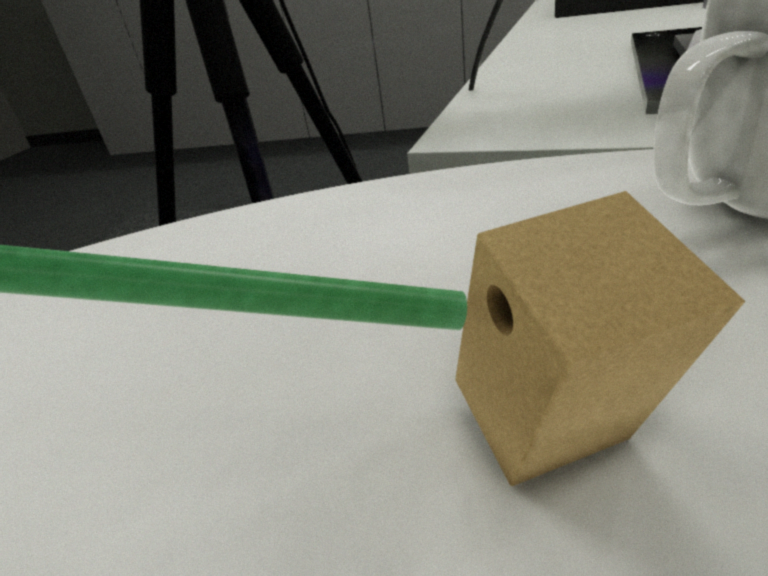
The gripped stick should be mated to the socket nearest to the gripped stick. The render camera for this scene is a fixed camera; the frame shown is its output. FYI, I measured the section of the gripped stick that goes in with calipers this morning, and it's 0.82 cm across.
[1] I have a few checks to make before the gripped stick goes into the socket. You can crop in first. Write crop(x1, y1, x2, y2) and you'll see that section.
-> crop(320, 170, 590, 440)
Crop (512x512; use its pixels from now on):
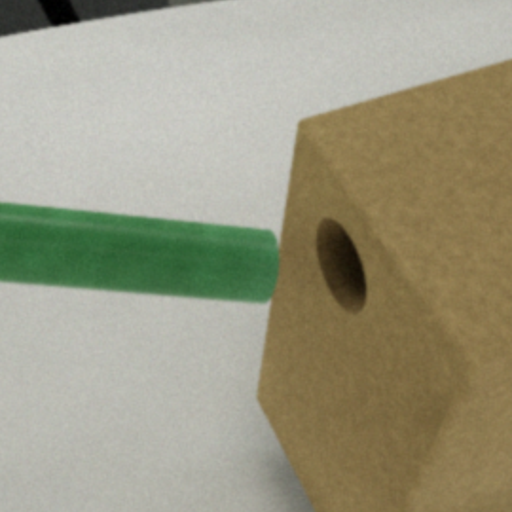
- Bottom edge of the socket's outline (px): [356, 314]
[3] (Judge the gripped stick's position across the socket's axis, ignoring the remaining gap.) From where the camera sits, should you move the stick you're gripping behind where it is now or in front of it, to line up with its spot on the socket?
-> Behind
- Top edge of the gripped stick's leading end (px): [265, 229]
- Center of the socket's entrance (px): [340, 266]
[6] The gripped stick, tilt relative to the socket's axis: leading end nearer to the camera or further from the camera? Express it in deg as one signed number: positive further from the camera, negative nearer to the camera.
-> 4
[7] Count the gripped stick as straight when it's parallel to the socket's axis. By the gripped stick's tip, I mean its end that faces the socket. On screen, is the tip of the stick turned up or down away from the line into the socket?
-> down
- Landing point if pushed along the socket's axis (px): [365, 234]
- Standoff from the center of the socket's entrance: 12 mm
